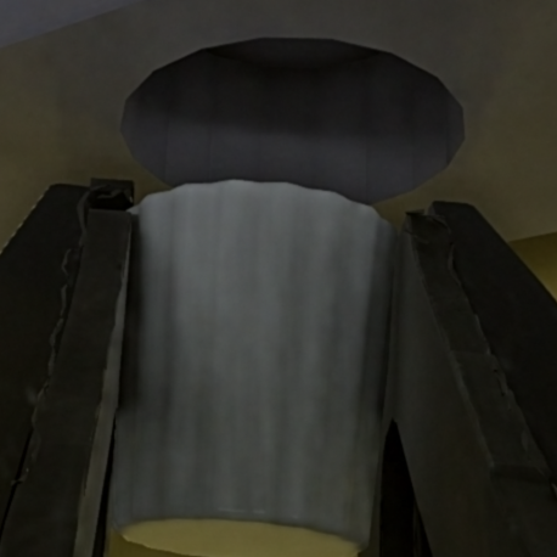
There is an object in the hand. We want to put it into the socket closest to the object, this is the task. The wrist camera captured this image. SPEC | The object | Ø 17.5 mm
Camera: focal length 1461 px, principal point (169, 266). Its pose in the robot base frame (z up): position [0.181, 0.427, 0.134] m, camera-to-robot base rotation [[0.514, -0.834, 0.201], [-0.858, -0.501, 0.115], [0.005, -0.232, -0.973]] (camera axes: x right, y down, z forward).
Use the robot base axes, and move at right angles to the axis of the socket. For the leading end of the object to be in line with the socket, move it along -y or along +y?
-y
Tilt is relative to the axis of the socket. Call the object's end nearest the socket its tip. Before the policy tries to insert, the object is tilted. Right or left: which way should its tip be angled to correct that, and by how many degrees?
Left, 2 degrees
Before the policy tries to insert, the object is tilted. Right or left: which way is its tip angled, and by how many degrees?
Right, 2 degrees
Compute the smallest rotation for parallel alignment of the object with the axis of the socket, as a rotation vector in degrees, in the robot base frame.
[-2, 5, 1]
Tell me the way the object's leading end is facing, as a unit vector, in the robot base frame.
[0.89, 0.44, -0.11]
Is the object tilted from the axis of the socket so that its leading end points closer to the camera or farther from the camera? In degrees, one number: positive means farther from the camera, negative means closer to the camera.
-5
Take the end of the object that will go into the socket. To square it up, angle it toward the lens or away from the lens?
Away from the lens
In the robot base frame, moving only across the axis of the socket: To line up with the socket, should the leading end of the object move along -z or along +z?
+z
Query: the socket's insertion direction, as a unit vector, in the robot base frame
[0.87, 0.45, -0.21]
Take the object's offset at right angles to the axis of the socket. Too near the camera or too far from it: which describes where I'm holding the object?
Too far from it.
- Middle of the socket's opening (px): (291, 134)
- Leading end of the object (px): (259, 232)
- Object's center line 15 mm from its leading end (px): (243, 470)
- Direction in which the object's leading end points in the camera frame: [0.08, -0.94, 0.34]
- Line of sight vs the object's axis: 68°
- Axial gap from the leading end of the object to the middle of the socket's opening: 5 mm
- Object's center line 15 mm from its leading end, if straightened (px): (251, 464)
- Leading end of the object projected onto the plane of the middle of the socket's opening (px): (261, 168)
